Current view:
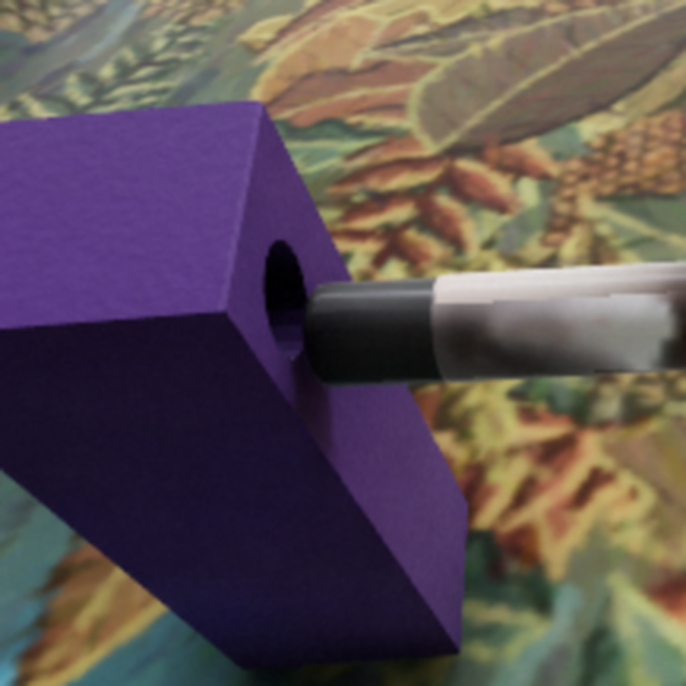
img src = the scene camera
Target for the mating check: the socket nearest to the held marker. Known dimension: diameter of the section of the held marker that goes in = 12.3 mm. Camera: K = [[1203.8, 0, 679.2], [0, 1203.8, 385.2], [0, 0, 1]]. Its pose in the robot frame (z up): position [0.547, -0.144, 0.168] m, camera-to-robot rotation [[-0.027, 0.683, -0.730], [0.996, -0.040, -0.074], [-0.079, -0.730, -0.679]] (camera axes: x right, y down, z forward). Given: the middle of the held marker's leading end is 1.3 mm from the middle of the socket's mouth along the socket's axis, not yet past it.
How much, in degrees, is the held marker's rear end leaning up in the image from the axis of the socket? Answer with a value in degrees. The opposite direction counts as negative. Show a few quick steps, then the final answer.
Leading end at [313, 336]
30 mm back along its center line: [575, 321]
If it were straight, that would be at [574, 316]
The difference has a component of 5.8 px down in the image
At about 8.83 px/mm, that's 5.8 / 8.83 = 0.7 mm
Its rear end leans asin(0.7 / 30) = 1° that way, so its leading end points up in the image
Answer: -1
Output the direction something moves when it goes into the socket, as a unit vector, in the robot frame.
[0.05, -1.00, 0.00]
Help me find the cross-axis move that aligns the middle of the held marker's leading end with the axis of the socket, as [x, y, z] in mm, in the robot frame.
[0.4, 0.0, 5.9]
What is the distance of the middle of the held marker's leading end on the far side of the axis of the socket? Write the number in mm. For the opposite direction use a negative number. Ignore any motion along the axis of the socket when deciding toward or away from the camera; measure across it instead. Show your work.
Leading end at [313, 336], socket at [286, 299]
Gap along the axis ≈ 1.3 mm
Pushed straight in, it lands at [303, 337]
Its miss has a component of 12.4 px away from the camera
Scale that way ≈ 3.1 px/mm
Offset = 12.4 / 3.1 = 4.0 mm
Answer: 4.0
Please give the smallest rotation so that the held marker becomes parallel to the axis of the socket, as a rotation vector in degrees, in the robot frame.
[1, 0, 1]
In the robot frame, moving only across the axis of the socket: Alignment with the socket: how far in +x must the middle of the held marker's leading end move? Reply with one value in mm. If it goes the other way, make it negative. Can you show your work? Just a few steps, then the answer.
Move down in the image ≈ -4.3 mm, along [0.62, 0.03, -0.79]
Move away from the camera ≈ -4.0 mm, along [-0.78, -0.04, -0.62]
x: -4.3 × 0.62 + -4.0 × -0.78 = 0.5 mm
Answer: 0.5
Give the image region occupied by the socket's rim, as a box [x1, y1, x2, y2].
[263, 240, 307, 358]
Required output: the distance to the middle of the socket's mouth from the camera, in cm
14.0 cm
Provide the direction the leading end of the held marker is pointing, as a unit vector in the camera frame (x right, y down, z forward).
[-1.00, 0.05, 0.03]
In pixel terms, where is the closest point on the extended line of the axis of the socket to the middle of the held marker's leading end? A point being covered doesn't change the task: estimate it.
[297, 298]
